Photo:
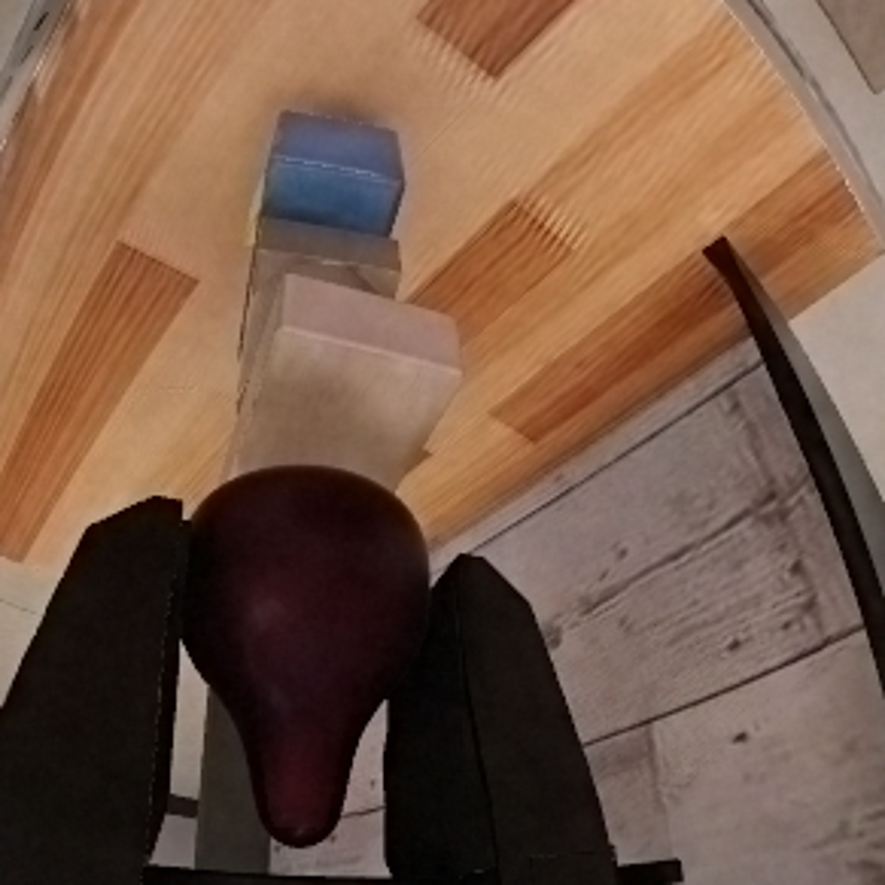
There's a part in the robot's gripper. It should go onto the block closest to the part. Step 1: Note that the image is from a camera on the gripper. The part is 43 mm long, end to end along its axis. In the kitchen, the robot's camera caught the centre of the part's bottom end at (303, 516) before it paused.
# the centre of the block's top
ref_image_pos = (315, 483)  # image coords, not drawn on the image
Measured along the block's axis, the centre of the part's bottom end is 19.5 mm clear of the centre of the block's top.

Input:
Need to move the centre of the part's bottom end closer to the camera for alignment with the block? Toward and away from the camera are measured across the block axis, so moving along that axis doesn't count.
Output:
no
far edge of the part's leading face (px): (302, 566)
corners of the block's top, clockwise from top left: (277, 330), (470, 379), (340, 583), (205, 560)
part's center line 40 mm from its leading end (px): (299, 817)

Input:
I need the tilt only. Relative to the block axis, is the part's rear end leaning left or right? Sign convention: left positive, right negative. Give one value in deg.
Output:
-1

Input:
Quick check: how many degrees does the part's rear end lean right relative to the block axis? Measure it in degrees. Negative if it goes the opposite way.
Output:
1

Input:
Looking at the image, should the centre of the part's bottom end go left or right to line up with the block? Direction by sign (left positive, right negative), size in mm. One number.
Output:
-1.6

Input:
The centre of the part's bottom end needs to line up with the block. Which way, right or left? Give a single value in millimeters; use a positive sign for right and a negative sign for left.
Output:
1.6
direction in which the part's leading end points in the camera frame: [-0.01, -0.83, 0.56]
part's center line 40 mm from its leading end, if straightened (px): (293, 816)
